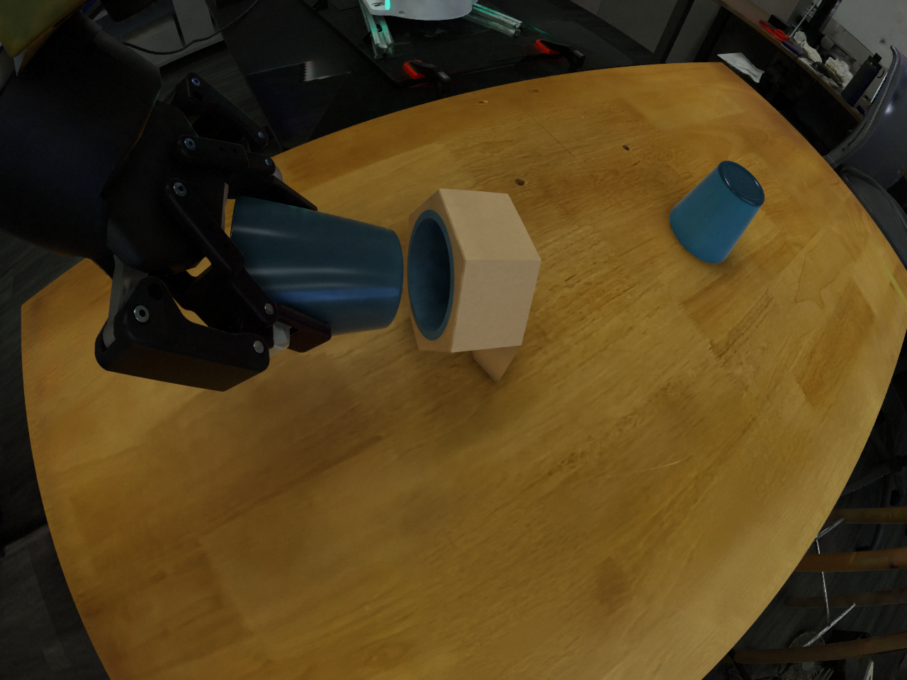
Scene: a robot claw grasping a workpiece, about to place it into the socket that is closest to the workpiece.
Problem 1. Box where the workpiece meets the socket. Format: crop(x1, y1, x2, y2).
crop(230, 140, 510, 420)
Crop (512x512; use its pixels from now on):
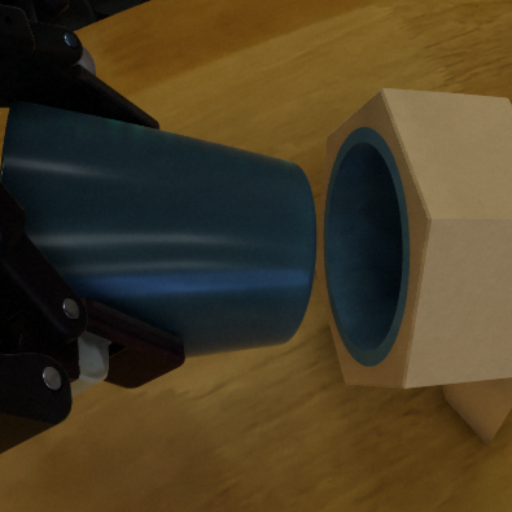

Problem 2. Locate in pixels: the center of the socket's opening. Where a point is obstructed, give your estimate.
[360, 246]

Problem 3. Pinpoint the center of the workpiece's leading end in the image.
[287, 253]

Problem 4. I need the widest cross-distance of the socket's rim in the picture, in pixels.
209 px

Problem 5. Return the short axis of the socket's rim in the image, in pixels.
75 px

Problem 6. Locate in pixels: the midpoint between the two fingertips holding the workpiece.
[164, 256]

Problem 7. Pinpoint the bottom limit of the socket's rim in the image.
[363, 350]

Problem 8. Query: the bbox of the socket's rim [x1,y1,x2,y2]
[327, 142, 402, 351]

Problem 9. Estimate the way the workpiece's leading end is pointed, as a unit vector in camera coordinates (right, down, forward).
[0.89, 0.00, 0.46]

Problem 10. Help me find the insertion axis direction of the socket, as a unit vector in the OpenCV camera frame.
[0.91, -0.08, 0.40]

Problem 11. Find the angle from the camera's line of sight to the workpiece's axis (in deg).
72°

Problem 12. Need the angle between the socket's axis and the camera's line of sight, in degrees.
69°

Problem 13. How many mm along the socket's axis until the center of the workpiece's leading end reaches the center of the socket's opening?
23.2 mm

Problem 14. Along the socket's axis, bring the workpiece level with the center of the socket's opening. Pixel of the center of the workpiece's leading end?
[359, 250]

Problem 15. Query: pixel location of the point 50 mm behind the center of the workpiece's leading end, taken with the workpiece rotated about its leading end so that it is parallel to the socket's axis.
[119, 261]

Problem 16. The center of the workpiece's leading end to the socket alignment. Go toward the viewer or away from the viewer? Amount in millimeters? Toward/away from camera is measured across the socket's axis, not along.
Toward, 0.8 mm

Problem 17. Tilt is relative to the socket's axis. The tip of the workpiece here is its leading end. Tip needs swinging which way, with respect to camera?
Toward the camera.

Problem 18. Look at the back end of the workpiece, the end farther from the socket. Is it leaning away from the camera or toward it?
Toward it

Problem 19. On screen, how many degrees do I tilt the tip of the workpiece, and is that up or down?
5°, up
